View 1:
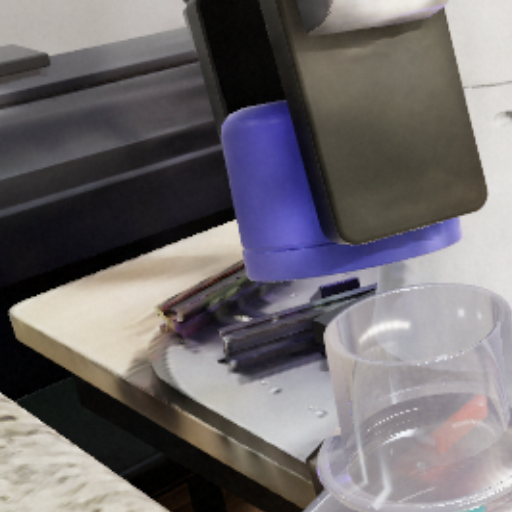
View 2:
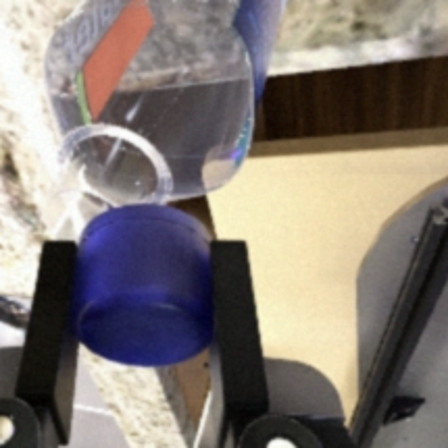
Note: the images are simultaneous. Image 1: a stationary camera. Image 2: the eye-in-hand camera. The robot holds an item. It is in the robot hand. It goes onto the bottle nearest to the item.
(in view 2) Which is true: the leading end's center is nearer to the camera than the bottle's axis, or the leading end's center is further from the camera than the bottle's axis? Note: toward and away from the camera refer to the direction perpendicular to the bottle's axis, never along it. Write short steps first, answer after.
View 2: leading end at [144, 248], bottle at [87, 224]
View 1: leading end at [357, 257], bottle at [418, 322]
Let g be the gap along the axis, d the offset away from view 2's camera, and s the offset to the right in view 2
s ≈ 14.9 mm
In view 2 it looks -1.0 mm out along the axis: 0.77 g + 0.64 d - 0.05 s = -1.0
In view 1 it looks -7.4 mm across the axis (right is positive): 1.0 d - 0.08 s = -7.4
Solving: g = 4.8 mm, d = -6.2 mm
Answer: Nearer
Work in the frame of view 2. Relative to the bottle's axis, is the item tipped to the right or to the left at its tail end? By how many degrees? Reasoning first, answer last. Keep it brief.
Leading end at [144, 248]
20 mm back along its center line: [143, 324]
If it were straight, that would be at [118, 317]
The difference has a component of 25.8 px to the right
At about 4.91 px/mm, that's 25.8 / 4.91 = 5.3 mm
Its tail end leans asin(5.3 / 20) = 15° that way, so its leading end points to the left
Answer: Right, 15 degrees
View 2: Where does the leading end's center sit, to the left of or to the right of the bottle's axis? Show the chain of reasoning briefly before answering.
Leading end at [144, 248], bottle at [87, 224]
Gap along the axis ≈ 4.8 mm
Pushed straight on, it lands at [150, 233]
Its miss has a component of 61.7 px to the right
Scale that way ≈ 4.16 px/mm
Offset = 61.7 / 4.16 = 14.8 mm
Answer: Right
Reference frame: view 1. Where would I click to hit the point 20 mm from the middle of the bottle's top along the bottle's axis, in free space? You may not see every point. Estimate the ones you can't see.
[399, 182]
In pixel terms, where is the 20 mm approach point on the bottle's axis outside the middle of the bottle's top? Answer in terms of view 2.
[55, 285]
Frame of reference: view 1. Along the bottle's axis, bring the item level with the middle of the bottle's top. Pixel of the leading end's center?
[362, 287]
